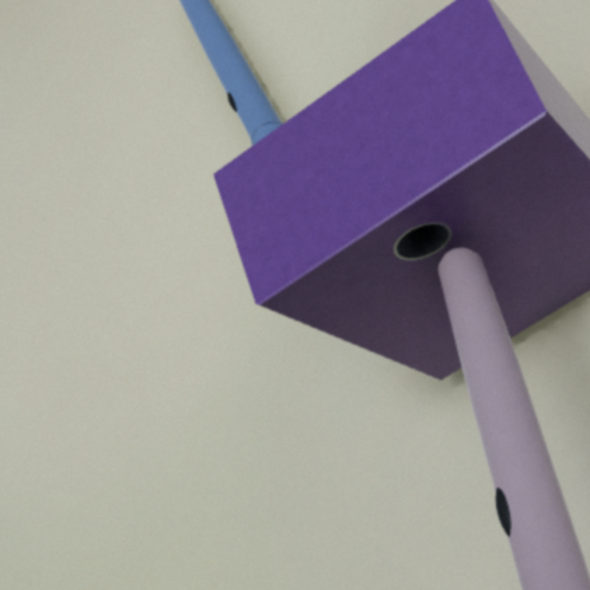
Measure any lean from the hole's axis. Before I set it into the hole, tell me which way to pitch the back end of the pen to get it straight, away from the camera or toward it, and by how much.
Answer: Away from the camera by 12.8°
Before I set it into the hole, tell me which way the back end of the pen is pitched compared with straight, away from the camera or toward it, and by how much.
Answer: Toward the camera by 12.8°
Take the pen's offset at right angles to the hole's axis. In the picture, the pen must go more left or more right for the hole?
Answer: More left
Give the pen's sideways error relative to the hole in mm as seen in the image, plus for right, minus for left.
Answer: +5.5 mm
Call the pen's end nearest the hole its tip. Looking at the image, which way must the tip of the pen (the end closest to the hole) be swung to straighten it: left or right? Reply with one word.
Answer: left
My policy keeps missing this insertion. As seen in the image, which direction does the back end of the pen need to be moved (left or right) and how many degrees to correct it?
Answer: Right, 5.3 degrees
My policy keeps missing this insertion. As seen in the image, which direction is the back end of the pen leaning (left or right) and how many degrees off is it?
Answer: Left, 5.3 degrees
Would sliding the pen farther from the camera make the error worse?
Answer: Yes
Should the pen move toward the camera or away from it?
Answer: toward
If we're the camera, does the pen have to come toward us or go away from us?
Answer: toward us
